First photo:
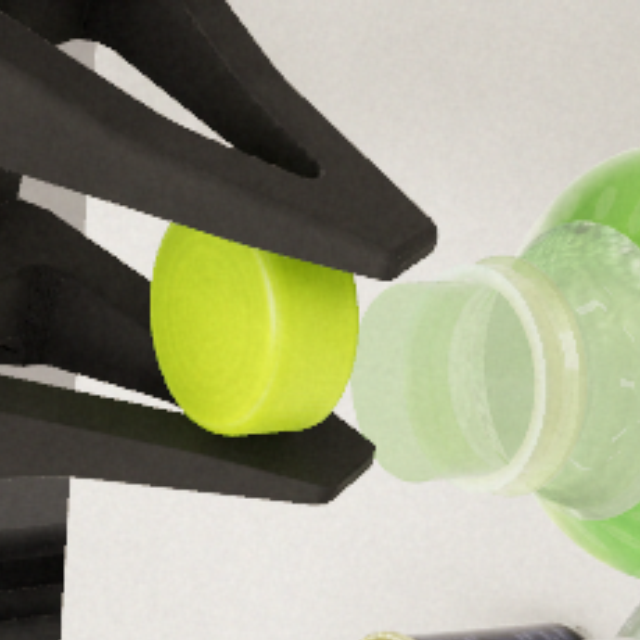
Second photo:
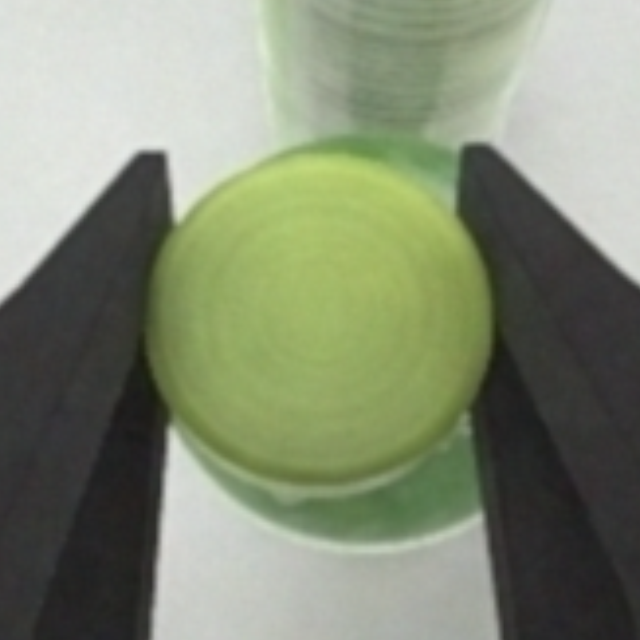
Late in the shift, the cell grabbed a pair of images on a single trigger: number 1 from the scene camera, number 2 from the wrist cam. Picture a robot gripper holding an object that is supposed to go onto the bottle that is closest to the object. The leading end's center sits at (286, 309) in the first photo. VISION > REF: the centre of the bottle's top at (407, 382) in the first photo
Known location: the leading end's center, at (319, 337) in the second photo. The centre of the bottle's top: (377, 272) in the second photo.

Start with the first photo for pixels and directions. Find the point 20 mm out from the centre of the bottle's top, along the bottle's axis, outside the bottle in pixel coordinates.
(275, 393)
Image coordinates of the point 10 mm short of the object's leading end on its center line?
(220, 315)
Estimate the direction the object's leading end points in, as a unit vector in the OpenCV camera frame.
[0.82, -0.09, 0.57]
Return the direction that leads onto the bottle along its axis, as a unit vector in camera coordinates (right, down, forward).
[0.83, -0.07, 0.55]
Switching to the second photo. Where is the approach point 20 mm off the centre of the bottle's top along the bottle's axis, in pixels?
(385, 228)
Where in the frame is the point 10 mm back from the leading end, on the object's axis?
(318, 315)
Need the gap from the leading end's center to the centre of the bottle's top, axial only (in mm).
14.7 mm
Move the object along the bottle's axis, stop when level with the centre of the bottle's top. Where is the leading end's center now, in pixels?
(320, 357)
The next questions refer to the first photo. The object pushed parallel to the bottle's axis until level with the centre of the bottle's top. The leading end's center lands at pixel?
(382, 304)
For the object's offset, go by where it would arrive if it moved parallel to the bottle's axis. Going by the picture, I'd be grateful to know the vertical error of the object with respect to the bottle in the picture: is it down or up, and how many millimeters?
Up, 10.2 mm
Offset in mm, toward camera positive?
-4.3 mm
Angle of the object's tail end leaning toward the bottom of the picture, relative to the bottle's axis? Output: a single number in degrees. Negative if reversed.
1.3
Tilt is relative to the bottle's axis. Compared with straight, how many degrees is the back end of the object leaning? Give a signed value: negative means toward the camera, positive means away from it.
-1.7°
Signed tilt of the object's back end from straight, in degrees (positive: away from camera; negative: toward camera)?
-1.7°
